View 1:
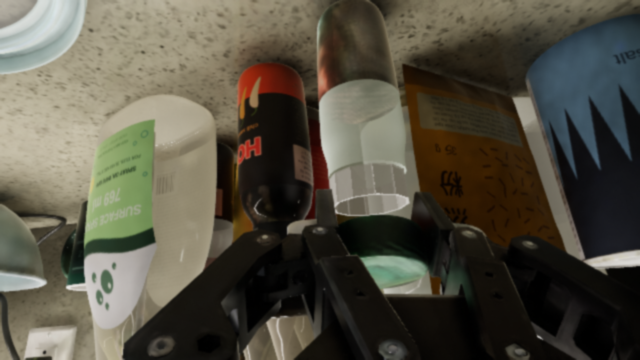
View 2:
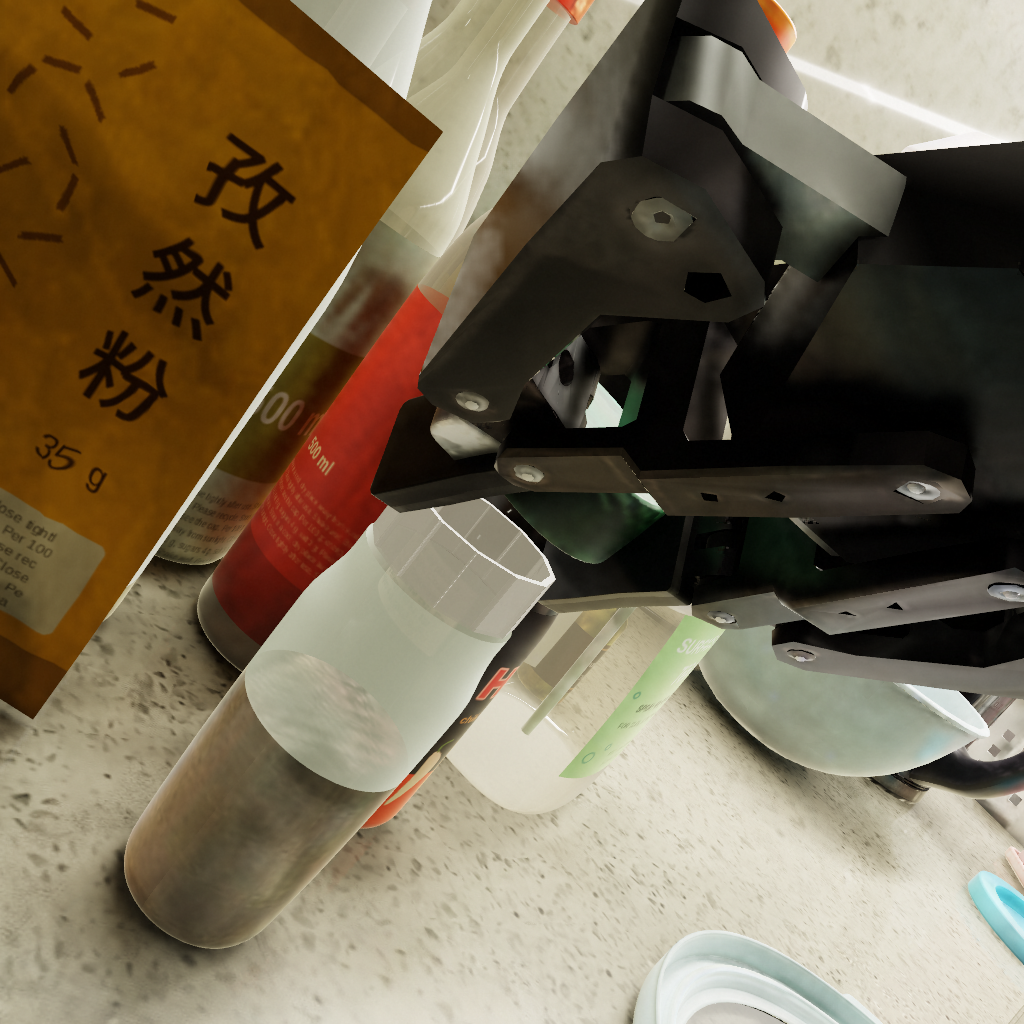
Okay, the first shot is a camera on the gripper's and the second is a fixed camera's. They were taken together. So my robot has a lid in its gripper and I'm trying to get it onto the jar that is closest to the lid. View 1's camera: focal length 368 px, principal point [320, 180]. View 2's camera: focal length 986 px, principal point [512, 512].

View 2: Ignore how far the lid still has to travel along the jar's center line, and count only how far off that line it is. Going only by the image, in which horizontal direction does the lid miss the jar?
Rightward
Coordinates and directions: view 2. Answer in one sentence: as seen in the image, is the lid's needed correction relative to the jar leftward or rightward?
Its needed correction is leftward.
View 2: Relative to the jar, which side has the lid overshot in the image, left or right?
Right
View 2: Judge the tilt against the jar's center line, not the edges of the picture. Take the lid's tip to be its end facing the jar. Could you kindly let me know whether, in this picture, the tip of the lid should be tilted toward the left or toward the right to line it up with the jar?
The tip should be tilted toward the right.
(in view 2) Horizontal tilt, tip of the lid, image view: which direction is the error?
Left
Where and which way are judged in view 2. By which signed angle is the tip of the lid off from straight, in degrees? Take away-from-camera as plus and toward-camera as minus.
+9°
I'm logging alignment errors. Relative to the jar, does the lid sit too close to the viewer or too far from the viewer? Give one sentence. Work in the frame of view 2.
It sits too close to the viewer.
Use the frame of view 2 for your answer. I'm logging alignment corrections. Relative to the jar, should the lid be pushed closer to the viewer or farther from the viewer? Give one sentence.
It should be pushed farther from the viewer.
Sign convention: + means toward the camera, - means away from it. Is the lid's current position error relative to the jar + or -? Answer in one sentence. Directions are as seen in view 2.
The error is +.
